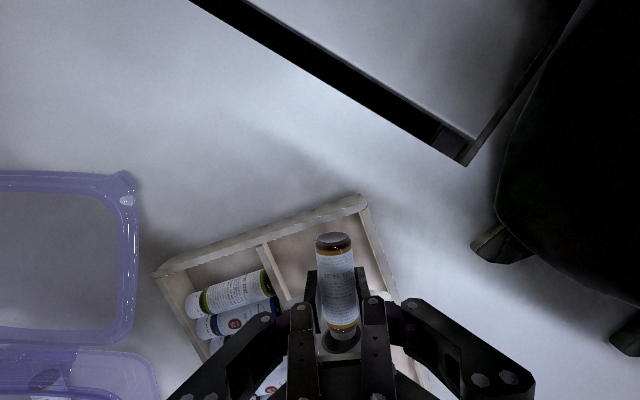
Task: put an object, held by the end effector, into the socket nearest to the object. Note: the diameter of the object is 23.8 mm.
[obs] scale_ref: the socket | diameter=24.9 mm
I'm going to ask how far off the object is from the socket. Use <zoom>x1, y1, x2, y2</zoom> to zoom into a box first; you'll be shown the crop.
<zoom>250, 220, 410, 380</zoom>
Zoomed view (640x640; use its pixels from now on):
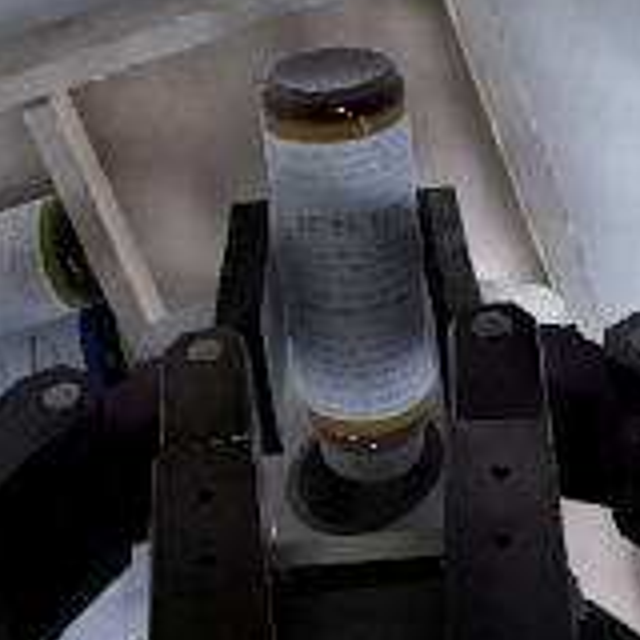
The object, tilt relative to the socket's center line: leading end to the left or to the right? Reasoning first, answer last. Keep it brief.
Leading end at [372, 444]
50 mm back along its center line: [342, 186]
If it were straight, that would be at [276, 204]
The difference has a component of 67.9 px to the right
At about 6.07 px/mm, that's 67.9 / 6.07 = 11.2 mm
Its rear end leans asin(11.2 / 50) = 13° that way, so its leading end points to the left
Answer: left
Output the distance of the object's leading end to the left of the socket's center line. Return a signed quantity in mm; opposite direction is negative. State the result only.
-2.7
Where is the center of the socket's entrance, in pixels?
[364, 465]
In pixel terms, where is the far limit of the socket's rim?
[346, 420]
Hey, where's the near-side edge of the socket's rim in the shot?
[384, 517]
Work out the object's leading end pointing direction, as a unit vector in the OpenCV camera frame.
[0.12, 0.97, 0.23]
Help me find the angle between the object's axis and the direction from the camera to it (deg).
51
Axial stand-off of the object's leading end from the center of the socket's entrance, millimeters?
2.1 mm
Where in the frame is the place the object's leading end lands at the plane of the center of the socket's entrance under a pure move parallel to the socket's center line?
[375, 453]
